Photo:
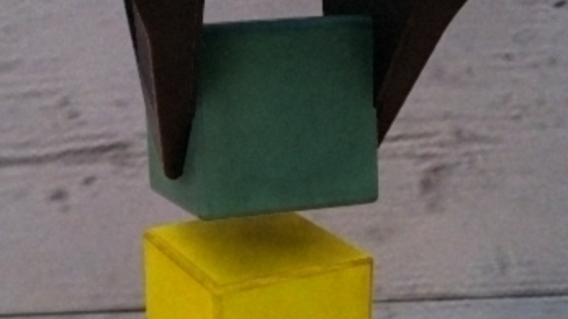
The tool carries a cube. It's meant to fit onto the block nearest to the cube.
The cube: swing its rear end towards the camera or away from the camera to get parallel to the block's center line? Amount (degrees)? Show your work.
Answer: Lower end at [257, 197]
20 mm back along its center line: [252, 77]
If it were straight, that would be at [256, 79]
The difference has a component of 4.0 px away from the camera
At about 1.35 px/mm, that's 4.0 / 1.35 = 3.0 mm
Its rear end leans asin(3.0 / 20) = 9° that way, so its lower end points towards the camera
Final answer: Towards, 9 deg
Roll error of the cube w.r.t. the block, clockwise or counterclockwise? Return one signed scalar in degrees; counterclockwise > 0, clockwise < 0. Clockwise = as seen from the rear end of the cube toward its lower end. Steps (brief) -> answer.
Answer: Across its lower end, its midline runs from [172, 206] to [339, 189]
Matched to the block, that would run from [176, 208] to [332, 187]
So it's rolled about 8° clockwise
Final answer: -8
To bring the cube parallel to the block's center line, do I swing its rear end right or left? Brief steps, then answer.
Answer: Lower end at [257, 197]
20 mm back along its center line: [252, 77]
If it were straight, that would be at [256, 79]
The difference has a component of 4.2 px left
At about 6.29 px/mm, that's 4.2 / 6.29 = 0.7 mm
Its rear end leans asin(0.7 / 20) = 2° that way, so its lower end points right
Final answer: Right
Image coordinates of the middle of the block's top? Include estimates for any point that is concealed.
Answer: [252, 240]
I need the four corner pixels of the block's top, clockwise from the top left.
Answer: [141, 227], [282, 201], [376, 254], [215, 289]
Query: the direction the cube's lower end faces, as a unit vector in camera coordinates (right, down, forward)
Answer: [0.06, 0.99, 0.13]
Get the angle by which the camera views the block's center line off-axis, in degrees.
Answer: 68 deg
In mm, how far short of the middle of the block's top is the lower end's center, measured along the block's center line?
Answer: 7.7 mm
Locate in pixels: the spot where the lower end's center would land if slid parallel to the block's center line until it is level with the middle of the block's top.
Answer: [257, 240]
